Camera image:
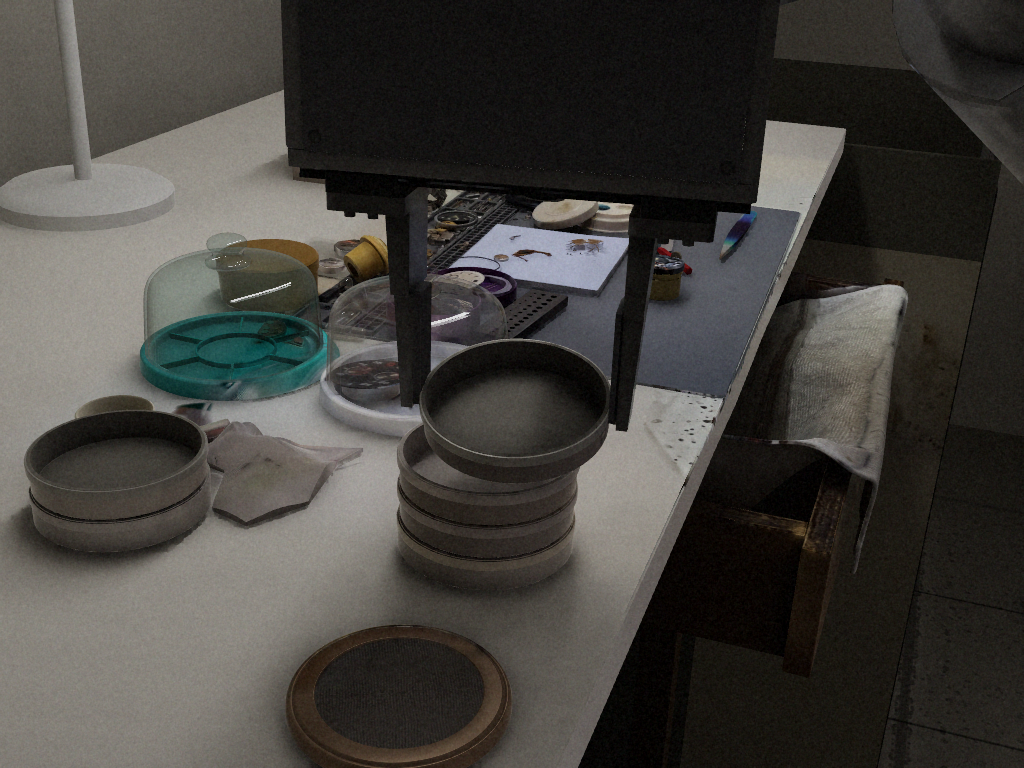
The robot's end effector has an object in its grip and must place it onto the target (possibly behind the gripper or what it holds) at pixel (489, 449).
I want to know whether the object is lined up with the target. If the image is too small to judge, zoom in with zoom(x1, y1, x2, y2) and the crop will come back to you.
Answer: zoom(260, 230, 740, 710)
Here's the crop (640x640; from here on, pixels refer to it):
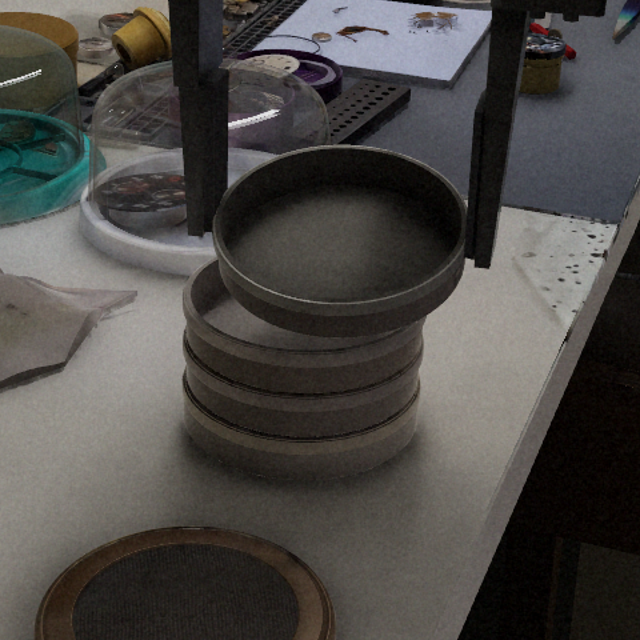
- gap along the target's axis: 16.5 mm
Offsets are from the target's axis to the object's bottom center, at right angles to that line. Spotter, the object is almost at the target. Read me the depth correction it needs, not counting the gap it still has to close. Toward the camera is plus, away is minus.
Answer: -9.7 mm
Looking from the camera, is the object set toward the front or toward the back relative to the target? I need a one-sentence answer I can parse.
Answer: It is set toward the front.
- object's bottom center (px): x=341, y=256
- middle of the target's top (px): x=305, y=292
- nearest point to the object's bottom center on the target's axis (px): x=307, y=239
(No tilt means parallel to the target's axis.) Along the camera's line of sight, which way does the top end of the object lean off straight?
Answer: Toward the camera
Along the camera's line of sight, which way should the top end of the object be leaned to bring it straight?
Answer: Away from the camera
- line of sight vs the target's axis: 62°
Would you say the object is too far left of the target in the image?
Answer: No
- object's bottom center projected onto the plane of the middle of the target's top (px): x=339, y=310
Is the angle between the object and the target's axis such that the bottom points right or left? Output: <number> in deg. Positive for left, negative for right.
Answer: -3
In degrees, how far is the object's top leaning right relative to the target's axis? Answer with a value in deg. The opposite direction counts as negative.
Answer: -3
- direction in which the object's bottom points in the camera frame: [0.02, 0.79, 0.61]
